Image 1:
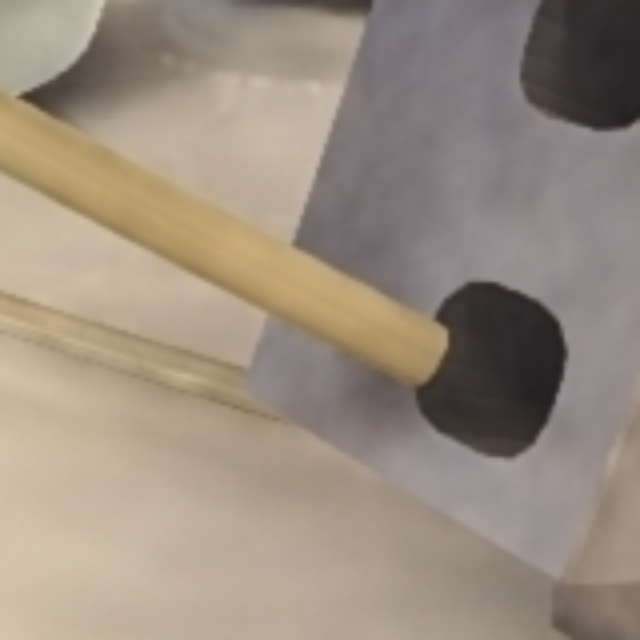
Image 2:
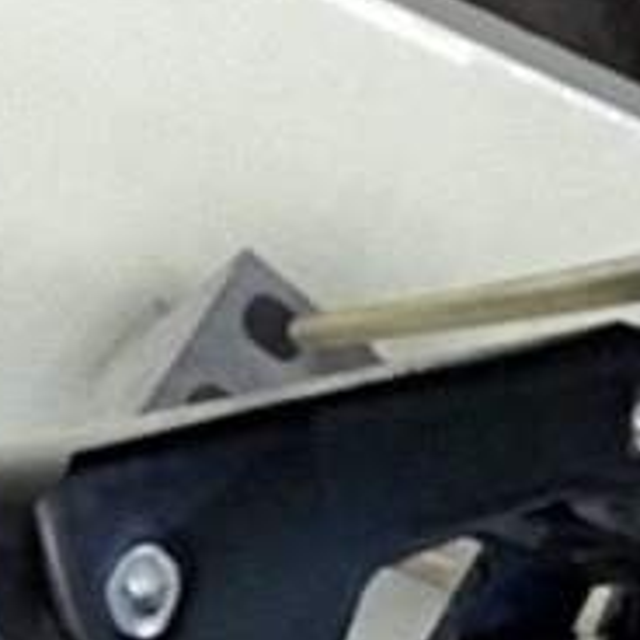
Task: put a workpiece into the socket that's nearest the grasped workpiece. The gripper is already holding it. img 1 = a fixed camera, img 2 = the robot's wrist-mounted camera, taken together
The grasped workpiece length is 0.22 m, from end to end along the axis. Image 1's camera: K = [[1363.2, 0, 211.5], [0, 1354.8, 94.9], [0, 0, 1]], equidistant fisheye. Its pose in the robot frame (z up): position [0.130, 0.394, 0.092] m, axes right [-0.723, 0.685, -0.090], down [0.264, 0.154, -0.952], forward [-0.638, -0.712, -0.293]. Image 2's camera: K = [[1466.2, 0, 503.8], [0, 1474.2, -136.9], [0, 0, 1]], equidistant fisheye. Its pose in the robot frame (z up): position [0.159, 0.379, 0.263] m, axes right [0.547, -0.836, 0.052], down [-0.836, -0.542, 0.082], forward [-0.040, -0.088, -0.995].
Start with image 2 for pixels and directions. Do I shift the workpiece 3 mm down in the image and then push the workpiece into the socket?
No. That move goes the wrong way. Swing the workpiece's rear end 18° up in the image and 7° away from the camera, pivoting on its leading end. Shift the workpiece 3 mm up in the image. Then guide it straight in.
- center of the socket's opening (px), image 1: (487, 370)
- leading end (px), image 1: (420, 352)
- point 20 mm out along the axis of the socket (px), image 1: (239, 326)
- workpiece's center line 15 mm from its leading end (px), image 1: (223, 248)
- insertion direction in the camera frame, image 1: [0.76, 0.25, 0.60]
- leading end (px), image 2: (301, 333)
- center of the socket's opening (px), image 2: (275, 327)
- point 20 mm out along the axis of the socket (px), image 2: (345, 270)
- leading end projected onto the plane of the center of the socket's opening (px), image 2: (293, 339)
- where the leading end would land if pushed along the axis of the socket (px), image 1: (445, 357)
